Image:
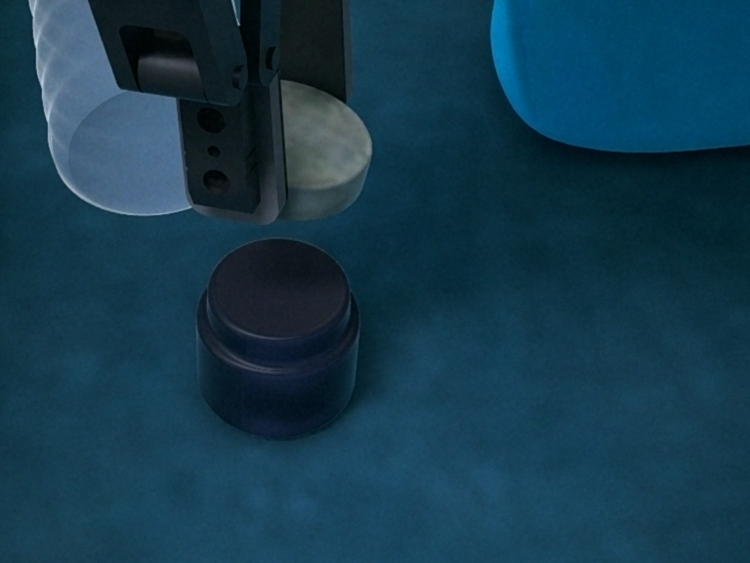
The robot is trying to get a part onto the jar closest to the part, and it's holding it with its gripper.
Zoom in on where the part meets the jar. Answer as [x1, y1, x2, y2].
[110, 20, 540, 450]
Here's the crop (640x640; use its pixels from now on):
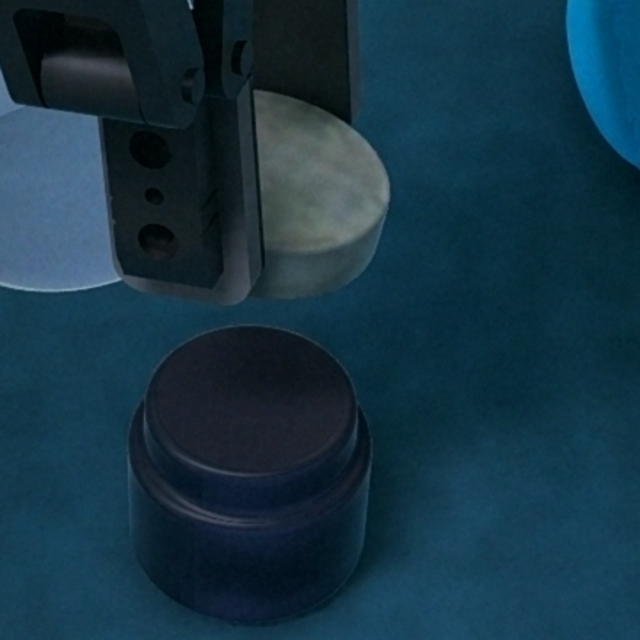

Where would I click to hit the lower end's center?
[252, 217]

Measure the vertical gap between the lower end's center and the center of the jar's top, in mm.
32.6 mm

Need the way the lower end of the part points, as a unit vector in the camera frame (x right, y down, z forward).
[-0.22, 0.73, 0.65]

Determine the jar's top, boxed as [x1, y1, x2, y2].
[145, 321, 357, 477]

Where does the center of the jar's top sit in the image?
[251, 397]

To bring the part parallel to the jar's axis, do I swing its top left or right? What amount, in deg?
Left, 9.8°

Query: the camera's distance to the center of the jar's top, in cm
51.9 cm

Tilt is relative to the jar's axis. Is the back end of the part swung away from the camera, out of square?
Yes

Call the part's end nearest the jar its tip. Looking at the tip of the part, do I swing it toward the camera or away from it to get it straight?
Away

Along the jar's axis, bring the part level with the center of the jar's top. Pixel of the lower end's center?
[247, 359]

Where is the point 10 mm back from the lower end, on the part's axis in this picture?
[264, 167]

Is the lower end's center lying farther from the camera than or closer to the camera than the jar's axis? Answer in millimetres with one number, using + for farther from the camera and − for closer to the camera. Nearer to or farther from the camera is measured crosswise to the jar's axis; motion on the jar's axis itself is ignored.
8.5

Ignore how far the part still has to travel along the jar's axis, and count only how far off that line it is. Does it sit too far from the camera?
Yes.
